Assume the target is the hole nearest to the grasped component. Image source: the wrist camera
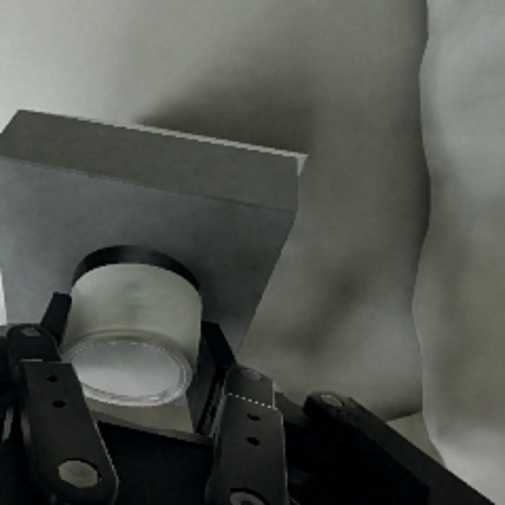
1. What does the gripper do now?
Swing the grasped component's back end 6 degrees left and 4 degrees toward the camera, pivoting on its leading end. Shift the grasped component 1 mm left. Then slide it straight in.
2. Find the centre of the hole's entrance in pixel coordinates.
[135, 297]
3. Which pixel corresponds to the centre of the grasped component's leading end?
[135, 307]
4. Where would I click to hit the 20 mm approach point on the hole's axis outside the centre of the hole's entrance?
[123, 341]
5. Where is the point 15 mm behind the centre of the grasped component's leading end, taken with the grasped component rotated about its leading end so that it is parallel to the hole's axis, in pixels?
[126, 341]
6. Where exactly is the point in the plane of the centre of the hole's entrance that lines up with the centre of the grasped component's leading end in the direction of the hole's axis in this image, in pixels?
[137, 298]
